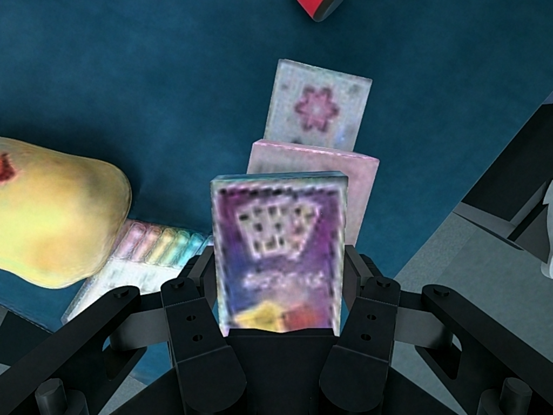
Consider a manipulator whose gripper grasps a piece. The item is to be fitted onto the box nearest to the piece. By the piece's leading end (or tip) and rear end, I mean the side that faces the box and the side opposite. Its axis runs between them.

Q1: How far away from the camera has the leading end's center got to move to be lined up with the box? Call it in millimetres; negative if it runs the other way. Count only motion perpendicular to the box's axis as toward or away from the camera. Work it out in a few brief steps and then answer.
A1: Leading end at (278,258), box at (293,239)
Gap along the axis ≈ 2.9 mm
Pushed straight on, it lands at (279,256)
Its miss has a component of 16.4 px farther from the camera
Scale that way ≈ 1.7 px/mm
Offset = 16.4 / 1.7 = 9.6 mm
Answer: -9.6
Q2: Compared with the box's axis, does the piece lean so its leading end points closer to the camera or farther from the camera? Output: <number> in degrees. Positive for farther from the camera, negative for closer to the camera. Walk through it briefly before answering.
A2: Leading end at (278,258)
10 mm back along its center line: (279,266)
If it were straight, that would be at (278,266)
The difference has a component of 0.2 px closer to the camera
At about 1.8 px/mm, that's 0.2 / 1.8 = 0.1 mm
Its rear end leans asin(0.1 / 10) = 1° that way, so its leading end points farther from the camera
Answer: +1
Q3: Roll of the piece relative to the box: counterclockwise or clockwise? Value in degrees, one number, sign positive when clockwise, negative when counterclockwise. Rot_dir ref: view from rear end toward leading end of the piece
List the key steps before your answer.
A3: Across its leading end, its midline runs from (221,258) to (336,258)
Matched to the box, that would run from (222,247) to (334,268)
So it's rolled about 11° counterclockwise
Answer: -11
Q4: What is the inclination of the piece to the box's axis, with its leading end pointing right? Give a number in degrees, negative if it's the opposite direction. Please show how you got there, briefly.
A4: Leading end at (278,258)
10 mm back along its center line: (279,266)
If it were straight, that would be at (278,266)
The difference has a component of 0.3 px right
At about 1.97 px/mm, that's 0.3 / 1.97 = 0.2 mm
Its rear end leans asin(0.2 / 10) = 1° that way, so its leading end points left
Answer: -1
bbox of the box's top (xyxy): [218, 133, 381, 328]
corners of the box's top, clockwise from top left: (247,133), (381,160), (332,328), (218,307)
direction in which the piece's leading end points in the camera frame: [0.00, -0.25, 0.97]
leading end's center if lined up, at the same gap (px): (293,241)
